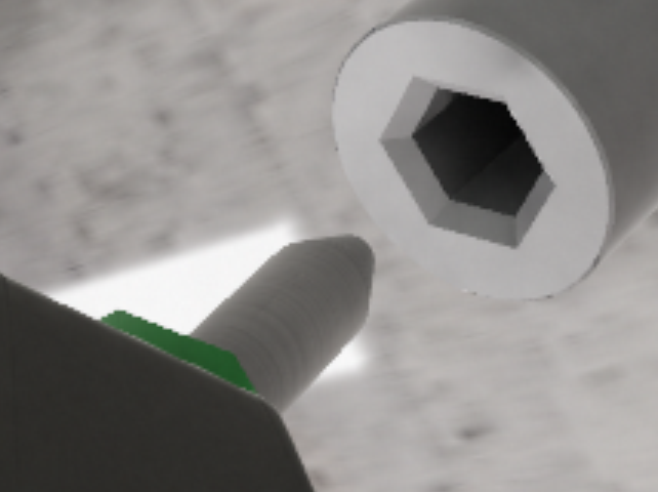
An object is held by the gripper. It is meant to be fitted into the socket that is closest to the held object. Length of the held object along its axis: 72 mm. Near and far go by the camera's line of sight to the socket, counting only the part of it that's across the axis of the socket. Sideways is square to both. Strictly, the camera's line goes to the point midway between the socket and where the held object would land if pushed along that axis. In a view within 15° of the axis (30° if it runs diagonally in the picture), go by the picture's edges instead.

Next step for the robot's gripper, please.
Swing the object's back end 19° to the far side, pivoting on its leading end. Shift the object 2 mm to the far side. Then push it straight in.
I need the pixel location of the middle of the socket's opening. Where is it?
(465, 162)
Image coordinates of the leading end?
(352, 256)
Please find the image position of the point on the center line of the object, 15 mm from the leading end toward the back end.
(267, 342)
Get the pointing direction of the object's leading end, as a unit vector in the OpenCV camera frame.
[0.49, -0.22, 0.84]
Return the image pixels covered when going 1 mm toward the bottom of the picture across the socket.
15.0
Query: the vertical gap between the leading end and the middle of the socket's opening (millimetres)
15
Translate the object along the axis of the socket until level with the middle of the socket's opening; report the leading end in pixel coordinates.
(478, 146)
